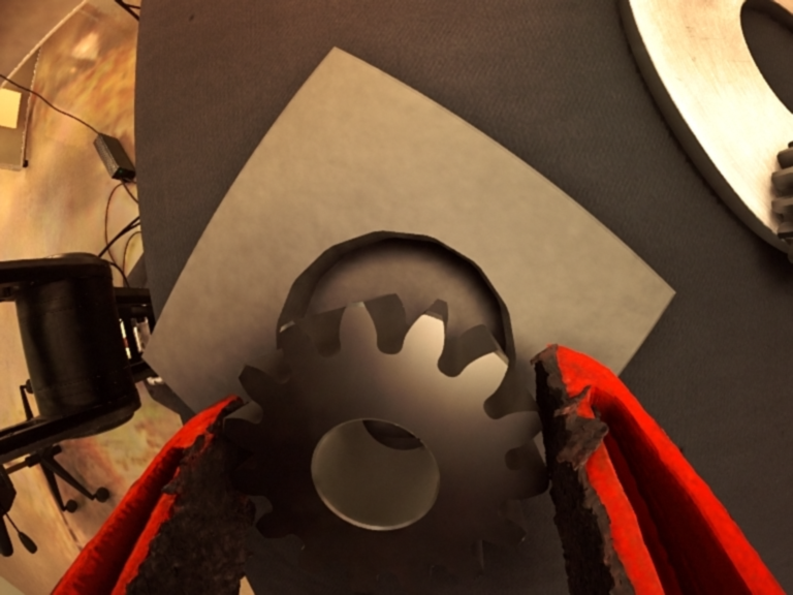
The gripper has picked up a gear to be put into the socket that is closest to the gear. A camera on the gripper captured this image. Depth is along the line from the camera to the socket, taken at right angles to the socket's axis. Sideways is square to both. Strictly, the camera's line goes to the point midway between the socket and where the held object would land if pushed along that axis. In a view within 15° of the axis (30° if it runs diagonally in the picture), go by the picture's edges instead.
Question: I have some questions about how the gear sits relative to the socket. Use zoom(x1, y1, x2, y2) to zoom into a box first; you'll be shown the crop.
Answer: zoom(180, 120, 640, 580)
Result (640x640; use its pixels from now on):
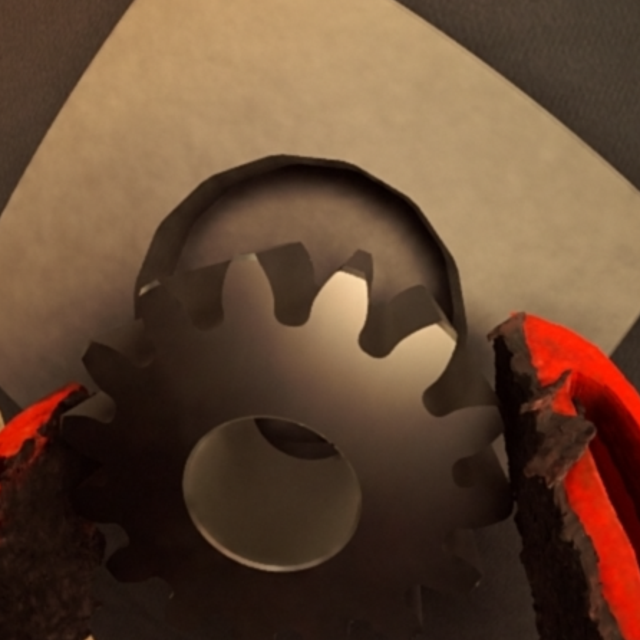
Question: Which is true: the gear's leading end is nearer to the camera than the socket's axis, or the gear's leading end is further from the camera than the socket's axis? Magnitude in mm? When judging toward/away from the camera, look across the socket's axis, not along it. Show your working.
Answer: Leading end at (309, 405), socket at (291, 330)
Gap along the axis ≈ 4.6 mm
Pushed straight in, it lands at (313, 394)
Its miss has a component of 46.0 px further from the camera
Scale that way ≈ 6.96 px/mm
Offset = 46.0 / 6.96 = 6.6 mm
Answer: Further, 6.6 mm
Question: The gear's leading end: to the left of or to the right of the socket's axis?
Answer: Right
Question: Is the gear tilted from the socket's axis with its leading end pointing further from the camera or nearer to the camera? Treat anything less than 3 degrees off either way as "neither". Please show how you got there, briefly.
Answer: If it were straight, the gear would be seen about 22° from end-on
It's seen about 21° from end-on
Its rear end leans 22 - 21 = 1° nearer to the camera, so its leading end points further from the camera
Answer: neither
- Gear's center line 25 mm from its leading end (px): (270, 497)
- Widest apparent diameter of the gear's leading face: 318 px
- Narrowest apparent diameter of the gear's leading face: 295 px
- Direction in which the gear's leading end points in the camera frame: [0.15, -0.05, 0.99]
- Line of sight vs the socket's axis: 16 degrees
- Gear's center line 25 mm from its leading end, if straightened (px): (269, 502)
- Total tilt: 1 degree
